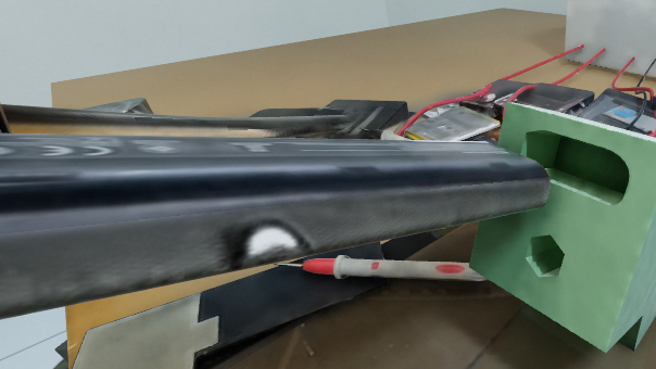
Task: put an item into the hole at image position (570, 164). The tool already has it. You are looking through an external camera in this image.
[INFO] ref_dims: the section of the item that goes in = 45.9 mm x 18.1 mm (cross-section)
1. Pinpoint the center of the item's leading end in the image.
(507, 171)
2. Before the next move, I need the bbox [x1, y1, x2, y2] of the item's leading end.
[467, 141, 551, 207]
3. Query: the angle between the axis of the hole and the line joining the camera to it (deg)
28°
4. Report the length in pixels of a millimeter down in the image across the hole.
2.6
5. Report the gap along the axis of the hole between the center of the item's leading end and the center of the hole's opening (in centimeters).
0.4 cm
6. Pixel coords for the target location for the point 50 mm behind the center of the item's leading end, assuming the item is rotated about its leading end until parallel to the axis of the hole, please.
(410, 175)
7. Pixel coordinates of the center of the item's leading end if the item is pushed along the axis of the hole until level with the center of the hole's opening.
(512, 171)
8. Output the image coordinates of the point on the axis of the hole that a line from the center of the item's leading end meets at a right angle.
(565, 164)
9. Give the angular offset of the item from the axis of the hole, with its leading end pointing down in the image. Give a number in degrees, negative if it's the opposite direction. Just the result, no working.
-1
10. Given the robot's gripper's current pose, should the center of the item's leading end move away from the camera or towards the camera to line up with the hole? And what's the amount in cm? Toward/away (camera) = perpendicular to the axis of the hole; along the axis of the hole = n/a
towards, 2.8 cm
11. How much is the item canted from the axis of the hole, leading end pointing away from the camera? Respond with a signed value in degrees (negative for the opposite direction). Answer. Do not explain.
-4
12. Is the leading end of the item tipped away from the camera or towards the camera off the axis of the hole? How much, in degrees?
towards, 4°
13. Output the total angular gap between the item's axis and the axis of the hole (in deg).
4°
